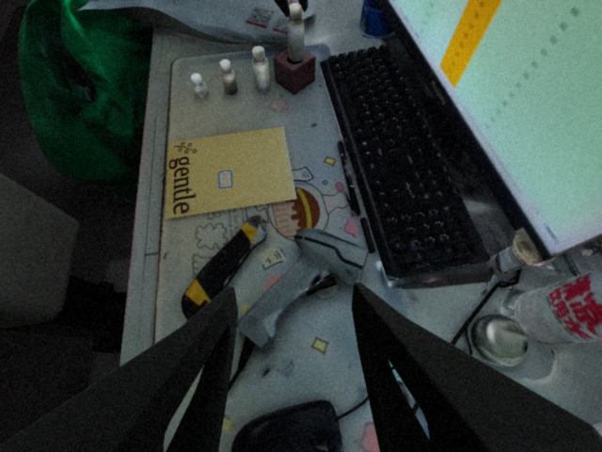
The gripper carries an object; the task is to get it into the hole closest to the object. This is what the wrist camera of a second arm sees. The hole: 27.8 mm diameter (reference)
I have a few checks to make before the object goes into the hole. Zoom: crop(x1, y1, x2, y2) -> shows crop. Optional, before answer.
crop(240, 0, 340, 100)
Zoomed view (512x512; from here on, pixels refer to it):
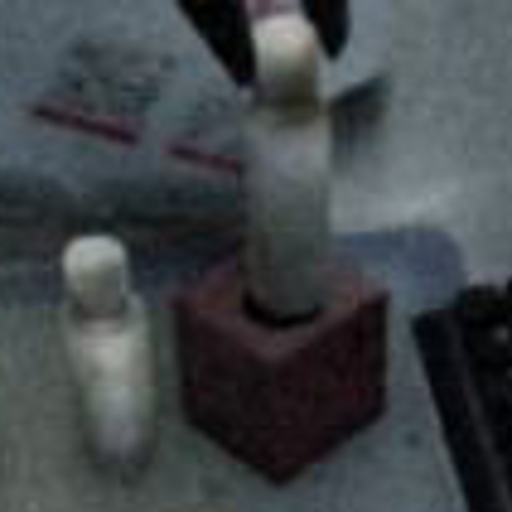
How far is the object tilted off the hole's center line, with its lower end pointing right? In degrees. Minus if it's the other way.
-0.1
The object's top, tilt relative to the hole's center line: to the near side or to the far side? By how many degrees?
1.1 degrees to the near side
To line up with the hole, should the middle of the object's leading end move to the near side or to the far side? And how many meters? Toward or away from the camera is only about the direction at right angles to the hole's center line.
Hard to tell from this view: somewhere between 0.0010 m to the far side and 0.0120 m to the far side. A closer look or another angle would help.
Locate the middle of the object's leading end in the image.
[291, 293]
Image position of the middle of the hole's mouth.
[282, 302]
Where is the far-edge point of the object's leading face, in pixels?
[290, 267]
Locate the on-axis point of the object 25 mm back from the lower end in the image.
[289, 220]
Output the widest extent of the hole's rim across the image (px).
81
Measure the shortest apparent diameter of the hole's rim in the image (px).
53
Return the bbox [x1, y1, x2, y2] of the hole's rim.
[242, 276, 323, 329]
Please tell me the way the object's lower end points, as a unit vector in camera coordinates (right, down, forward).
[0.02, 0.41, 0.91]
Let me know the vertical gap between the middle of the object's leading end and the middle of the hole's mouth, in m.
0.0057
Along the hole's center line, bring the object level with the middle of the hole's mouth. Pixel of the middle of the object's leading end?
[292, 309]
